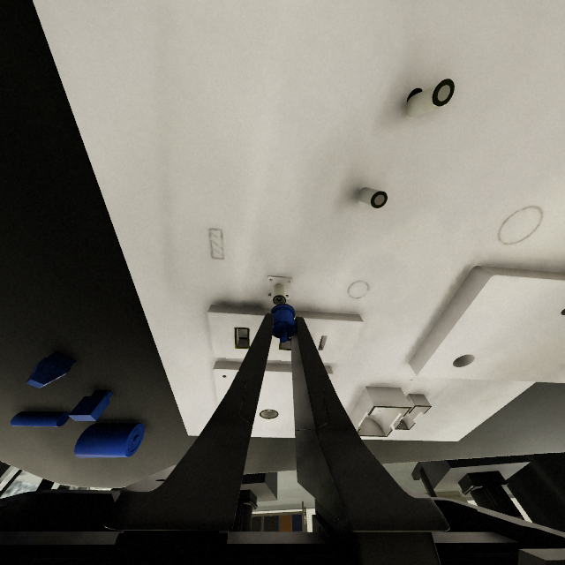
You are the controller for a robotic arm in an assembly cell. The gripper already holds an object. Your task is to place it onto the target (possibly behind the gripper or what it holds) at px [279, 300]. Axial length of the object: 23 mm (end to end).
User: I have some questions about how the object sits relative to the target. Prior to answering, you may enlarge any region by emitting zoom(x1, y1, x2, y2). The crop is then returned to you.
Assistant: zoom(220, 260, 320, 360)
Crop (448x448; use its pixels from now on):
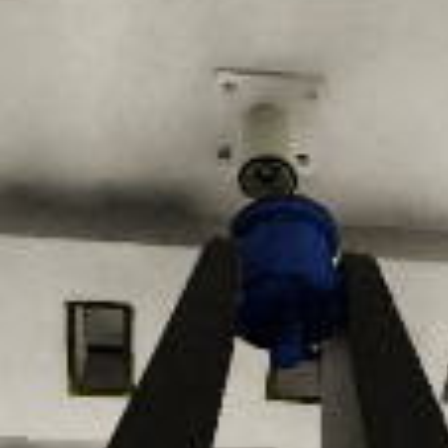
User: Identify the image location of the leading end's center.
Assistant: (282,232)
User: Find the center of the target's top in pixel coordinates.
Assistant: (267,181)
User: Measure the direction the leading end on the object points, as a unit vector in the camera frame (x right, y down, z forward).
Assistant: [-0.02, -0.51, 0.86]
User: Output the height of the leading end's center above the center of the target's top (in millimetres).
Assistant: 7.4 mm
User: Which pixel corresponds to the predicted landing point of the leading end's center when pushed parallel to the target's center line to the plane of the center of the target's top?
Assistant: (281,199)
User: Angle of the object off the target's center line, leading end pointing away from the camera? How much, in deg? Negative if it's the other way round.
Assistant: 0
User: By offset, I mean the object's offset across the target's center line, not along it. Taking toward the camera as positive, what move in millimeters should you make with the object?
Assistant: 3.2 mm
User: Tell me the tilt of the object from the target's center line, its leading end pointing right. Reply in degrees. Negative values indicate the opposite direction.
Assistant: 0
